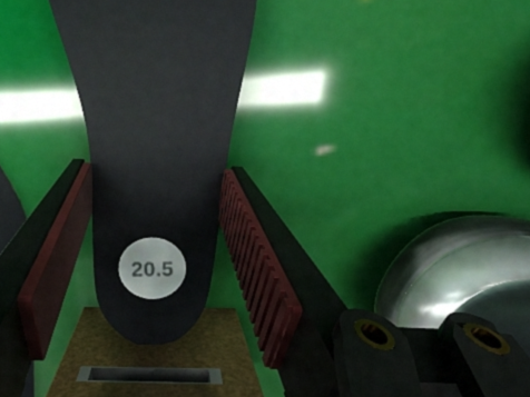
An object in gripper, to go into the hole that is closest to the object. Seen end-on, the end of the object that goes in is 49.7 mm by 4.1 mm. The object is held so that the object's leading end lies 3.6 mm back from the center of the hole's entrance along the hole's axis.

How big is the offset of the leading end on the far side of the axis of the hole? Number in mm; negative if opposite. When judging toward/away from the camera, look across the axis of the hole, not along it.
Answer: 15.7
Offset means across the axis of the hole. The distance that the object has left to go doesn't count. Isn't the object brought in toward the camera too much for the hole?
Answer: No
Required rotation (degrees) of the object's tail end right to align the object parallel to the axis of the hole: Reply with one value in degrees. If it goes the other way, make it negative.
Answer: 0.7
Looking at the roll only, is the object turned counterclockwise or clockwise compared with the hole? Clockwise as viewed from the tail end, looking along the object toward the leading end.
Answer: Counterclockwise
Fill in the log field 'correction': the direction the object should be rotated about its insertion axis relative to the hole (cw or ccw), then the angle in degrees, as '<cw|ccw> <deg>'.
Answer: cw 3.0
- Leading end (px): [154, 341]
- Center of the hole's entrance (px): [149, 374]
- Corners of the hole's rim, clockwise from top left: [91, 367], [208, 369], [210, 382], [87, 380]
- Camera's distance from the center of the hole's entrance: 15.8 cm
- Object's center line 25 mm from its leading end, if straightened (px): [152, 296]
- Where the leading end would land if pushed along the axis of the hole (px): [154, 347]
